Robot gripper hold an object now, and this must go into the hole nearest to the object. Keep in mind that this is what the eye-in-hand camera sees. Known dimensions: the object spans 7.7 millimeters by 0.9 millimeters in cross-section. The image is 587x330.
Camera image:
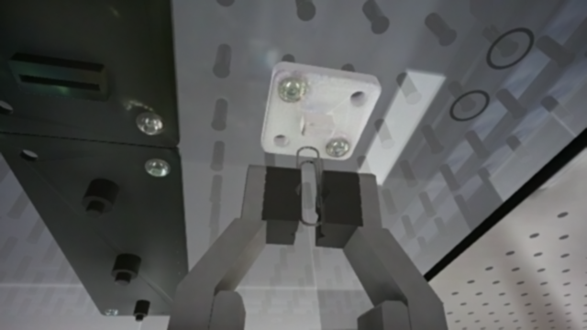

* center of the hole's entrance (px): (318, 130)
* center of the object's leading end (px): (307, 146)
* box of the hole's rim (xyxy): [305, 127, 332, 134]
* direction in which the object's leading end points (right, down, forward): [0.02, -0.64, 0.77]
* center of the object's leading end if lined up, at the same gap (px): (323, 154)
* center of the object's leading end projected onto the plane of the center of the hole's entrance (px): (304, 123)
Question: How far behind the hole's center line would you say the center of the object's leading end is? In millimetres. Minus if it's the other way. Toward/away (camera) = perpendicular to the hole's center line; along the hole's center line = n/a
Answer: -5.0
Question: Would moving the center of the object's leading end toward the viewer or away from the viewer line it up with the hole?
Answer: away
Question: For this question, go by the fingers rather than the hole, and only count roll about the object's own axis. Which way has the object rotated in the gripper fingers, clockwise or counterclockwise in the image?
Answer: Counterclockwise
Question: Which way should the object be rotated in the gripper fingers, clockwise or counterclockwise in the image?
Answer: Clockwise
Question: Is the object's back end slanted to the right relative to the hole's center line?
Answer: no
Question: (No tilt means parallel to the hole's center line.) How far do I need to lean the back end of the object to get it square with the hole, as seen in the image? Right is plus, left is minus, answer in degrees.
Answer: 4°
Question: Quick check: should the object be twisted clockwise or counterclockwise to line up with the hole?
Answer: clockwise
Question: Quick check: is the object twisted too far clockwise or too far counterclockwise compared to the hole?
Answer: counterclockwise
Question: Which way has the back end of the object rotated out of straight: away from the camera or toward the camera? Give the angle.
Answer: Toward the camera, 8°
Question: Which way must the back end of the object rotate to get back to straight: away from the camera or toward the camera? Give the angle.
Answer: Away from the camera, 8°
